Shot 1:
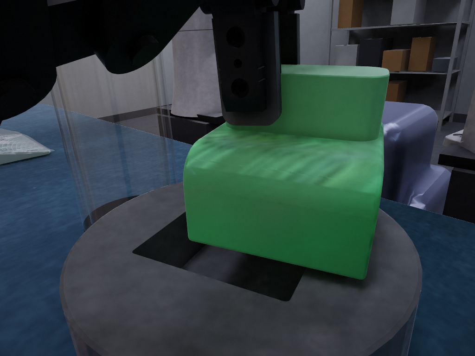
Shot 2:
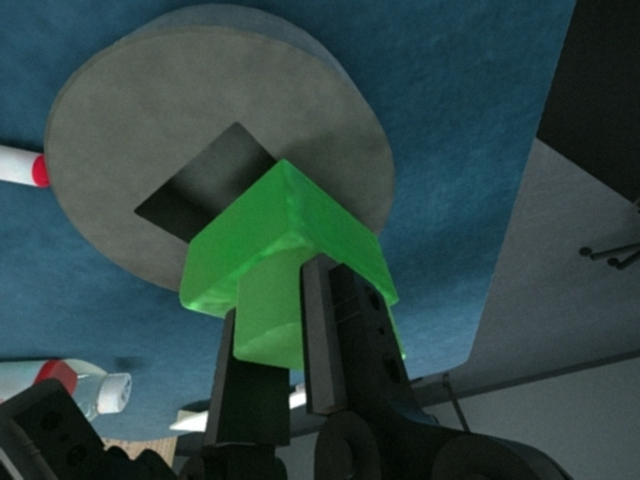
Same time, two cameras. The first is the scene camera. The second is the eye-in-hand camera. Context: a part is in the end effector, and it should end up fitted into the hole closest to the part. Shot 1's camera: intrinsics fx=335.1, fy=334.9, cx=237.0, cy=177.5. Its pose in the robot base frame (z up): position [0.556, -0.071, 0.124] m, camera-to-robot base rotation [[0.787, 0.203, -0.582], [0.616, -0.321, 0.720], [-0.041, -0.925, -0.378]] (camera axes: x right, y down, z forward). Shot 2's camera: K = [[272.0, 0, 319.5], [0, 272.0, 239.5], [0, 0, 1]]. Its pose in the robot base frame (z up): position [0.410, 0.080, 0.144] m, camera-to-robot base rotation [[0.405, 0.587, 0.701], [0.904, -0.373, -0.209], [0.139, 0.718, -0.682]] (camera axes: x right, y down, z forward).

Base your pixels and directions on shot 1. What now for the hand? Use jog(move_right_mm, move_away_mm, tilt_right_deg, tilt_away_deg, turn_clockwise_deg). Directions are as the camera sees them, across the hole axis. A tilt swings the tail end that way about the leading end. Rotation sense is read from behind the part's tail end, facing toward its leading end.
jog(-21.1, -2.4, -2, 3, 6)
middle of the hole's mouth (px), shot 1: (238, 232)
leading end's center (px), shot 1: (288, 217)
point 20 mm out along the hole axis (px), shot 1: (237, 190)
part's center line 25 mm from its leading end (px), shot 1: (291, 163)
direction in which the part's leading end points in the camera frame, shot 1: [0.02, 0.91, 0.42]
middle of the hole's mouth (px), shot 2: (244, 219)
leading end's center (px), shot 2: (288, 237)
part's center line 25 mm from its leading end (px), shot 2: (292, 282)
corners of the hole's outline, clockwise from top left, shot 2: (131, 211), (236, 119), (338, 225), (249, 278)
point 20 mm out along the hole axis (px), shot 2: (241, 251)
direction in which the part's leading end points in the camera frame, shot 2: [-0.14, -0.76, 0.64]
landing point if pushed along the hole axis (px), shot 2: (288, 229)
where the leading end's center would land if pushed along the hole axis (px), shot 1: (287, 229)
